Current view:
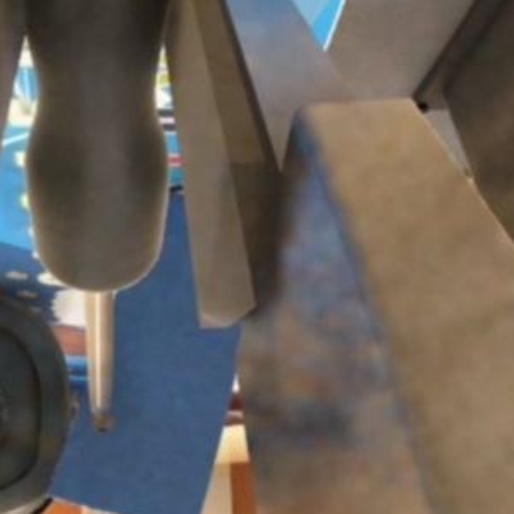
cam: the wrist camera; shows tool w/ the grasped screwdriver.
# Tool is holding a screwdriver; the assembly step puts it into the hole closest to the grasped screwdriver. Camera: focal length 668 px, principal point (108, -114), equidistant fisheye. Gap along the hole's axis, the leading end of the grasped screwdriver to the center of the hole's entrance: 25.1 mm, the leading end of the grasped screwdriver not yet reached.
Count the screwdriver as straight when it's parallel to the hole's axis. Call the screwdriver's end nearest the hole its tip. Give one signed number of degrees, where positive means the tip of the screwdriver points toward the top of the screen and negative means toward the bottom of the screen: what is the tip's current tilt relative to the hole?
-12

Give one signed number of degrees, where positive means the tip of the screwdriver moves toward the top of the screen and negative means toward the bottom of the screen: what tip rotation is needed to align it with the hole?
12

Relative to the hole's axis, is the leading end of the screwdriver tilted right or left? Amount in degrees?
right, 1 degree

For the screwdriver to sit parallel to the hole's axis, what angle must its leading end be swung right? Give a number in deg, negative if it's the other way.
-1

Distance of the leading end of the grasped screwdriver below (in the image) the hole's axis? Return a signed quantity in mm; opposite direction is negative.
2
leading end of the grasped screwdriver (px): (100, 414)
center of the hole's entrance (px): (102, 421)
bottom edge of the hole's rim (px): (102, 431)
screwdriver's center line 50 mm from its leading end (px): (99, 320)
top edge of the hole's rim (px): (102, 412)
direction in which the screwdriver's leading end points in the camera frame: [0.00, 0.91, 0.41]
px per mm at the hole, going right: 3.9
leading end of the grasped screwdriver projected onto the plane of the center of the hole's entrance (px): (100, 427)
